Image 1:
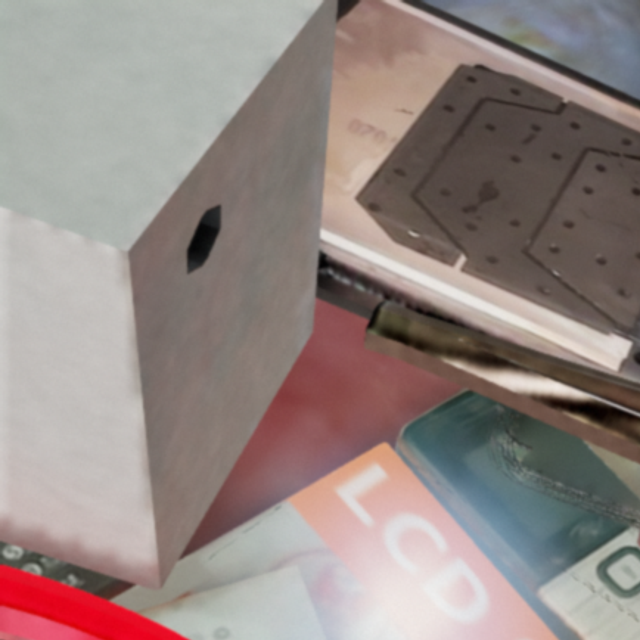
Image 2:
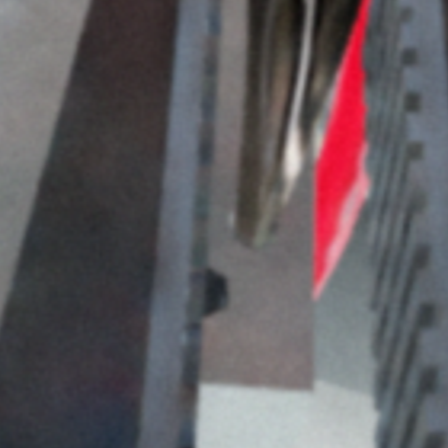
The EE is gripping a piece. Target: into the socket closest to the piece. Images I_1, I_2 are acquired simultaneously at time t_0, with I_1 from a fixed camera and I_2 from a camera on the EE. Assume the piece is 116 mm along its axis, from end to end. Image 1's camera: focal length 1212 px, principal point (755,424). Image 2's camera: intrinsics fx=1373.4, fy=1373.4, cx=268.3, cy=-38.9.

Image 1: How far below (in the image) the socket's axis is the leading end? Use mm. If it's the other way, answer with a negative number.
2.3
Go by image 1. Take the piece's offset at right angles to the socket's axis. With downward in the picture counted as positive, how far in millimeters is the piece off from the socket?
+2.3 mm
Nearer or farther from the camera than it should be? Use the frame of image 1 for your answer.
nearer
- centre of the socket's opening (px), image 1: (204,238)
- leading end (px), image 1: (372,322)
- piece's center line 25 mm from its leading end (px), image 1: (602,403)
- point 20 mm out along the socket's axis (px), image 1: (389,305)
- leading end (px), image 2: (253,229)
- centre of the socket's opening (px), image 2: (196,291)
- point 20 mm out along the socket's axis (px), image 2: (210,206)
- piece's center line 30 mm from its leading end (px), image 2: (283,65)
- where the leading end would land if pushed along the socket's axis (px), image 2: (235,311)
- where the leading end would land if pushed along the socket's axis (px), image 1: (181,254)
